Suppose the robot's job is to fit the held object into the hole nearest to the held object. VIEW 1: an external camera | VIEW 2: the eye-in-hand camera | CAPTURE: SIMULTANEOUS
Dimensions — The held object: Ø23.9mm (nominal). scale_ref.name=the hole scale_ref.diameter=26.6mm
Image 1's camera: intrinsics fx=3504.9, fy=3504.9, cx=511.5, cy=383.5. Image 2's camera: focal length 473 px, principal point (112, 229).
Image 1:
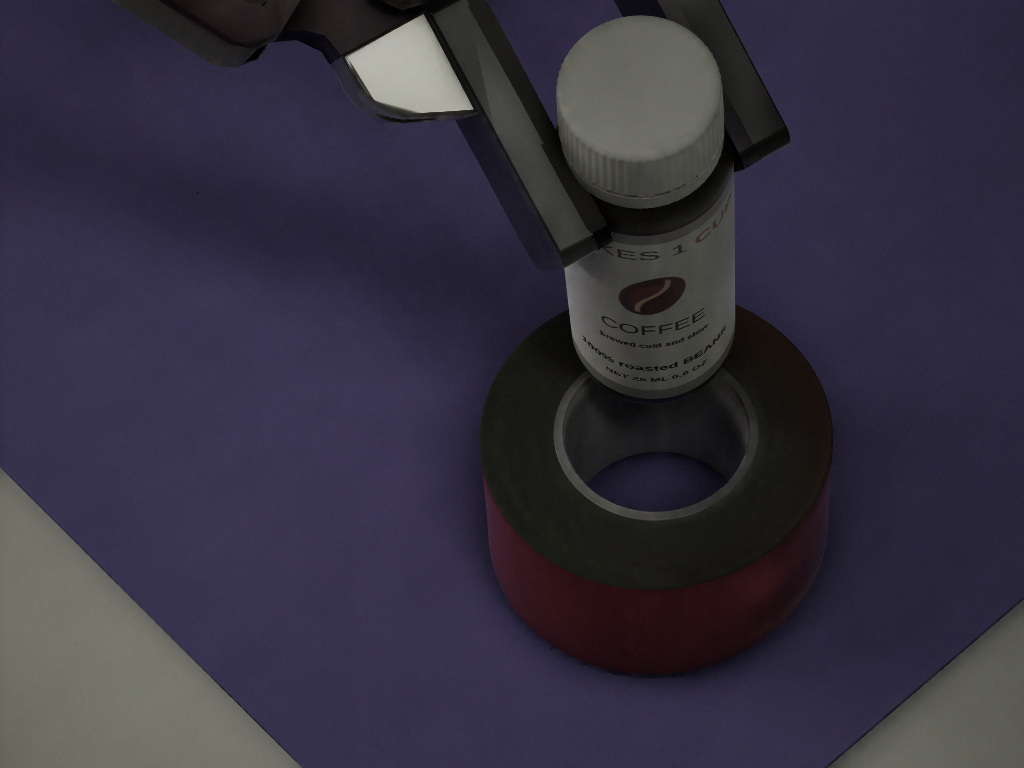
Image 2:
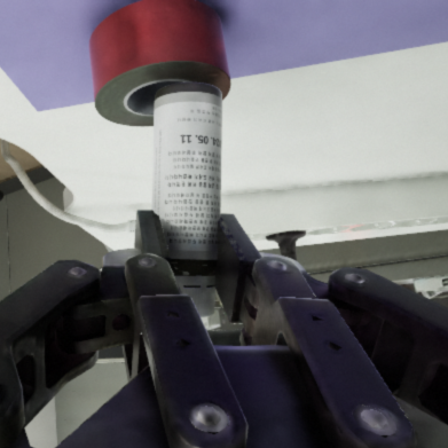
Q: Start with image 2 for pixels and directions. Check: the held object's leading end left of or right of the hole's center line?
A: right
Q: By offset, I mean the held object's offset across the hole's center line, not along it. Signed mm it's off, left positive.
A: -9.6 mm
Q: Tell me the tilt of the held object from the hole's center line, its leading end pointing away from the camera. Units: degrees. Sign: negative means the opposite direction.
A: -8
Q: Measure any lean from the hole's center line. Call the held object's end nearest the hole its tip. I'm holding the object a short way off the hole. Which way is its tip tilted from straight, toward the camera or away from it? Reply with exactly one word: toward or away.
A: toward
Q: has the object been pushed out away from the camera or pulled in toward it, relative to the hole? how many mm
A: pulled in toward the camera, 10.8 mm
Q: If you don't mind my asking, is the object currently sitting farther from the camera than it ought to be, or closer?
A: closer
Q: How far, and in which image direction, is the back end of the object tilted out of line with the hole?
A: 8° to the left
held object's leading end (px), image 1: (653, 333)
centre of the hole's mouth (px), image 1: (656, 431)
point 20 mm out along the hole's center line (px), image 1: (654, 354)
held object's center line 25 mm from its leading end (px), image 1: (649, 262)
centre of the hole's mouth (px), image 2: (162, 99)
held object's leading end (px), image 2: (188, 92)
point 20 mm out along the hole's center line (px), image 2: (168, 148)
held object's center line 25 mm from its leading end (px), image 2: (186, 162)
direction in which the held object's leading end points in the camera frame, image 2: [0.03, -1.00, 0.04]
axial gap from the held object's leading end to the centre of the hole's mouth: 4.2 mm
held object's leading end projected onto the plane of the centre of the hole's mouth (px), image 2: (186, 81)
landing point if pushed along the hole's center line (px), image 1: (654, 349)
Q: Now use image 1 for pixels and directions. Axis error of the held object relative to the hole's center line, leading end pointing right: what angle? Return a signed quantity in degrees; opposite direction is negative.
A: 1
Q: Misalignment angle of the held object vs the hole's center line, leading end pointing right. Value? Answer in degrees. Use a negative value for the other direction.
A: 1
